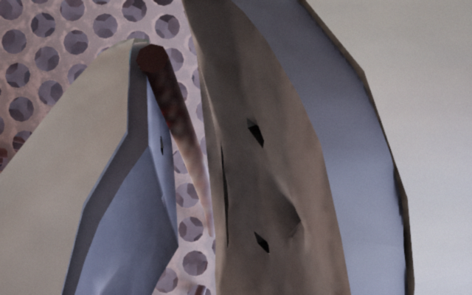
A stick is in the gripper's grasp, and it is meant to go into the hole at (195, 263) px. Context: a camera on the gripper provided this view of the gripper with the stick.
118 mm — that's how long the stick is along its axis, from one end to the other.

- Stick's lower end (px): (213, 232)
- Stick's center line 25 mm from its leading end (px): (208, 219)
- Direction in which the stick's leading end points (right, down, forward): [0.01, 0.30, 0.96]
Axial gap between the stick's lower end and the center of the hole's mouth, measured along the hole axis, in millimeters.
Can't tell exactly from nearly end-on: roughly 0 to 14 mm. A side view would help.
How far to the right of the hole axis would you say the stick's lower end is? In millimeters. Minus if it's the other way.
6.0
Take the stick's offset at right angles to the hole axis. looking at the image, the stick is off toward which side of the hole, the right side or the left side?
the right side
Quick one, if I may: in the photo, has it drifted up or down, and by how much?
Up, 10.3 mm
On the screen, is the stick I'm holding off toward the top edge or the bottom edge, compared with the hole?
top
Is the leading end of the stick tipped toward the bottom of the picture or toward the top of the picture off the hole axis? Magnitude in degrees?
16° down
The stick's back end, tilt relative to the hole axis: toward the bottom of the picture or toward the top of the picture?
Up
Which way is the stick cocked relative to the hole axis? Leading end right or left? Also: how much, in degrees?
0°
